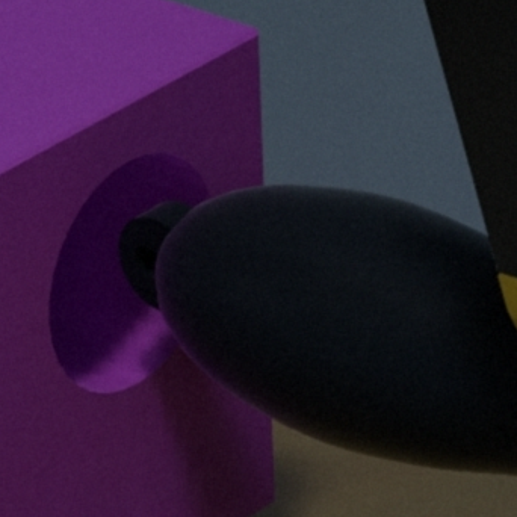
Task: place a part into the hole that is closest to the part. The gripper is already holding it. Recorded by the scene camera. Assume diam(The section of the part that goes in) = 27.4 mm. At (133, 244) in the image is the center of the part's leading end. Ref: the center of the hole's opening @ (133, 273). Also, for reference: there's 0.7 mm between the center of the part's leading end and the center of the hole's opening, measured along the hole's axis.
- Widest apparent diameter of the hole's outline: 250 px
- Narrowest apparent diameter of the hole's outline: 149 px
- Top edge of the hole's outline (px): (178, 155)
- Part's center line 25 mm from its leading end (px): (297, 299)
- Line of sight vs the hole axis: 53°
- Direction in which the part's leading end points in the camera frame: [-0.74, -0.26, 0.62]
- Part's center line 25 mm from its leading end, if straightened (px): (299, 306)
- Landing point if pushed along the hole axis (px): (128, 242)
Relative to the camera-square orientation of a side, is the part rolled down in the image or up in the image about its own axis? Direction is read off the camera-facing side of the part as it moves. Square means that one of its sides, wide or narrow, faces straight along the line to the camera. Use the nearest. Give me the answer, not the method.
Down
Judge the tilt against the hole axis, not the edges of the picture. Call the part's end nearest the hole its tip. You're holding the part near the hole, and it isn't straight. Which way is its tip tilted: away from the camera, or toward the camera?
away
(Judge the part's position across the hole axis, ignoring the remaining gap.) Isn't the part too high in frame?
Yes
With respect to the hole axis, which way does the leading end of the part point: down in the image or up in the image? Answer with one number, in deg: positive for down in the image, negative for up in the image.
2
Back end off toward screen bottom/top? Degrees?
Toward screen top, 2°
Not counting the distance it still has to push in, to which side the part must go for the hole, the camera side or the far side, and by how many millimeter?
To the far side, 3.1 mm.
